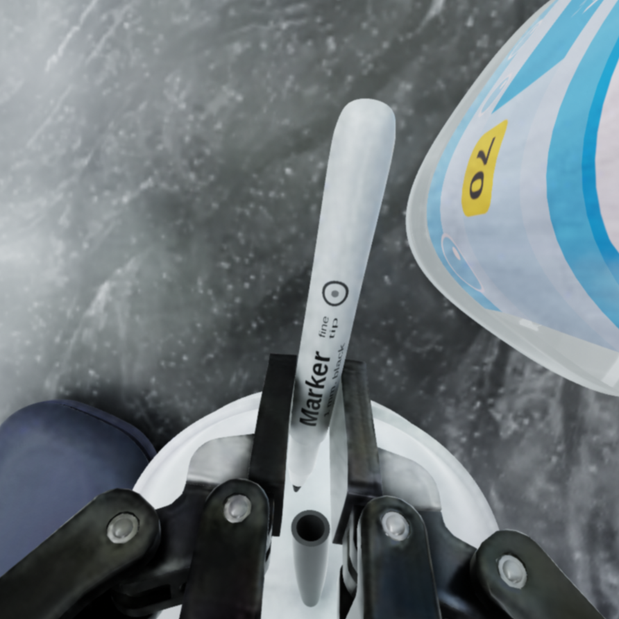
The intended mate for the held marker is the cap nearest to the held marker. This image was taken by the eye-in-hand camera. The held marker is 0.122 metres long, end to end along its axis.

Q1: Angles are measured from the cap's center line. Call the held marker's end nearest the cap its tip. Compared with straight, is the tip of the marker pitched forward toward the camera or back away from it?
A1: The tip is pitched back away from the camera.
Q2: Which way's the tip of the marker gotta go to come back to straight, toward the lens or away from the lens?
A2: Toward
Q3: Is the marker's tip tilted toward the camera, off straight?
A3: No.
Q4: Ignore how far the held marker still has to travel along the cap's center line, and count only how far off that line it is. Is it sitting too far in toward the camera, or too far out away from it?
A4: Too far out away from it
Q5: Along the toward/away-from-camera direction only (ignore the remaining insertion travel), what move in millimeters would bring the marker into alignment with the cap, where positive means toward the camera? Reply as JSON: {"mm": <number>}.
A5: {"mm": 5}
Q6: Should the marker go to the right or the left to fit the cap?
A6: It should go to the right.
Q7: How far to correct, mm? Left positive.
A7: -5 mm
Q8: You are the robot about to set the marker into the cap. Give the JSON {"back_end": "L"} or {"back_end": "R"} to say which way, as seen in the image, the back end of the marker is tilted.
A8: {"back_end": "R"}
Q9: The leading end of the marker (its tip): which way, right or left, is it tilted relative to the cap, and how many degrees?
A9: Left, 6.4°
